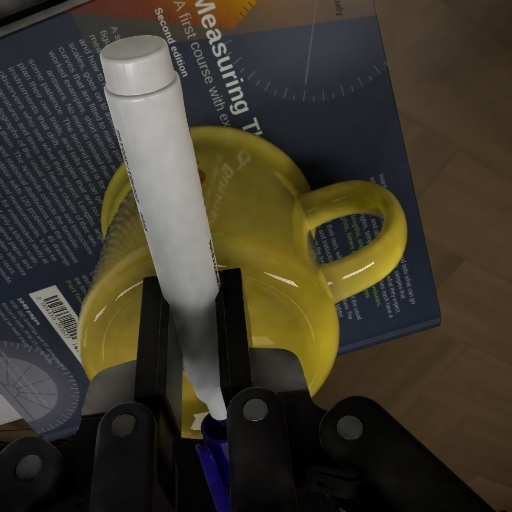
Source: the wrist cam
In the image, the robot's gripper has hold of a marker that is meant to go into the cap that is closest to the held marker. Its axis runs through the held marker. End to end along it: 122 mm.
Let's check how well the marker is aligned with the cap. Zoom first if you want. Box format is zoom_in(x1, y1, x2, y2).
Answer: zoom_in(140, 340, 300, 500)
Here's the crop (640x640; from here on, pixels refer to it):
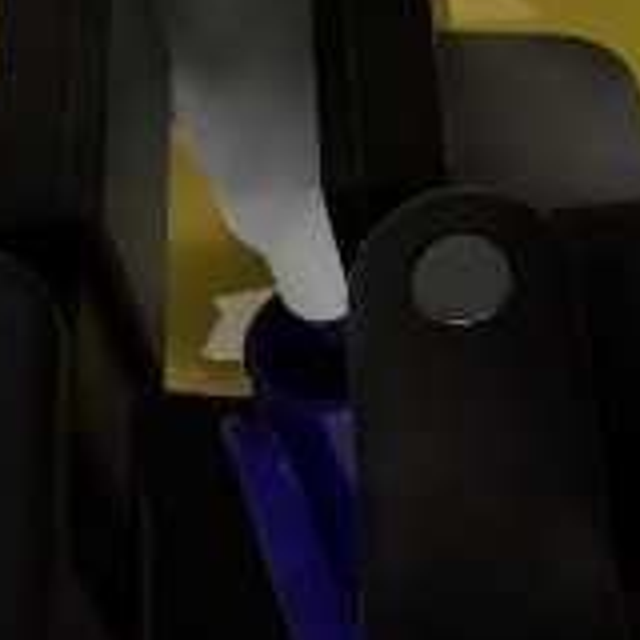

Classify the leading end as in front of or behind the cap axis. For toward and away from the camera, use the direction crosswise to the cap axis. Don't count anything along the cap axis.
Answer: In front

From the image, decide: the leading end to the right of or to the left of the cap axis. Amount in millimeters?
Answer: 0 mm

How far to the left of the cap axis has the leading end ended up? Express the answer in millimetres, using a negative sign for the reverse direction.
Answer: 0

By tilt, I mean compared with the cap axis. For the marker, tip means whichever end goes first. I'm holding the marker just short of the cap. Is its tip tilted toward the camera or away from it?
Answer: Away from the camera.
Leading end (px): [338, 336]
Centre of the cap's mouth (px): [333, 336]
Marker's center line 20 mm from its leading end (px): [301, 183]
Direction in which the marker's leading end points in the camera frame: [0.10, 0.76, 0.64]

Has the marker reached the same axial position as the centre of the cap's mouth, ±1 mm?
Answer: No
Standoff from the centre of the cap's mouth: 8 mm
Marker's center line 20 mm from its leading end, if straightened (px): [294, 157]
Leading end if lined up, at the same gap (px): [318, 274]
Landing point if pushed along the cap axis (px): [354, 398]
